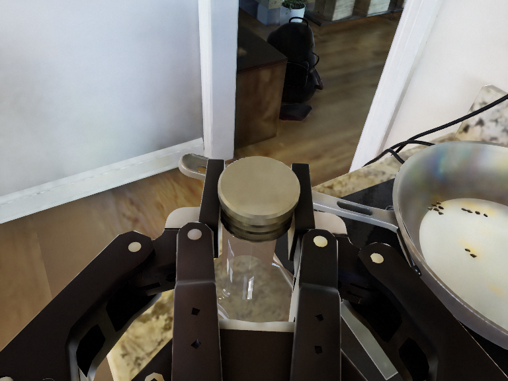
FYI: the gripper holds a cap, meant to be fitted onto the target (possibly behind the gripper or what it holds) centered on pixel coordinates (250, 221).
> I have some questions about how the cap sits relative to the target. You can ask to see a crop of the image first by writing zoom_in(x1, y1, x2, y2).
zoom_in(170, 150, 300, 280)
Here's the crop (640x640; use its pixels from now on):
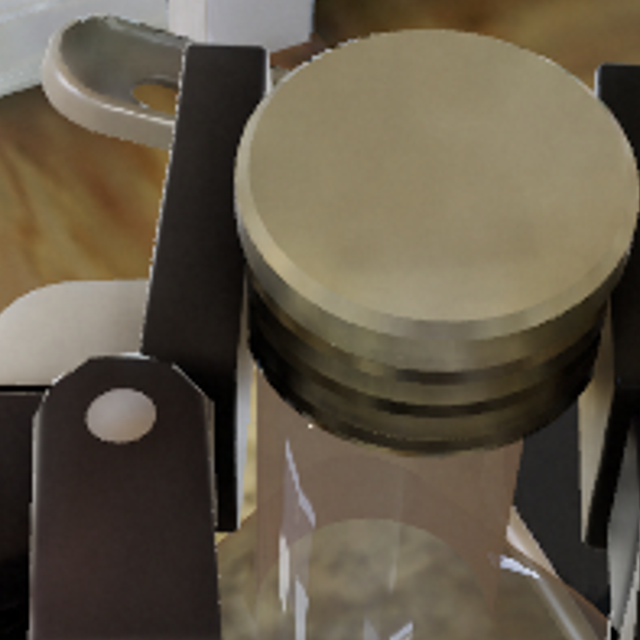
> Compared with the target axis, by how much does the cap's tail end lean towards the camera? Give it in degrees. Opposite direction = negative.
+5
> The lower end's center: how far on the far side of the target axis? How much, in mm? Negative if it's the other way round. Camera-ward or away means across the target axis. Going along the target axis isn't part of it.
-3.8
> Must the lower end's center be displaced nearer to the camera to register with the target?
No
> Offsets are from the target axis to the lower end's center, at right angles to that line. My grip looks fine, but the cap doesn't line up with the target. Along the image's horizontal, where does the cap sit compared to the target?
To the right of it.
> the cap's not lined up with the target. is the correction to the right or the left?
to the left
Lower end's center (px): [425, 298]
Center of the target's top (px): [397, 349]
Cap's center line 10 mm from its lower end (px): [433, 222]
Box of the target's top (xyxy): [257, 247, 536, 463]
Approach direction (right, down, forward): [-0.07, 0.70, 0.71]
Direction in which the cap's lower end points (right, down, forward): [-0.06, 0.64, 0.77]
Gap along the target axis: 11.4 mm
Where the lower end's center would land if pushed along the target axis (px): [416, 385]
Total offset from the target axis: 4.3 mm
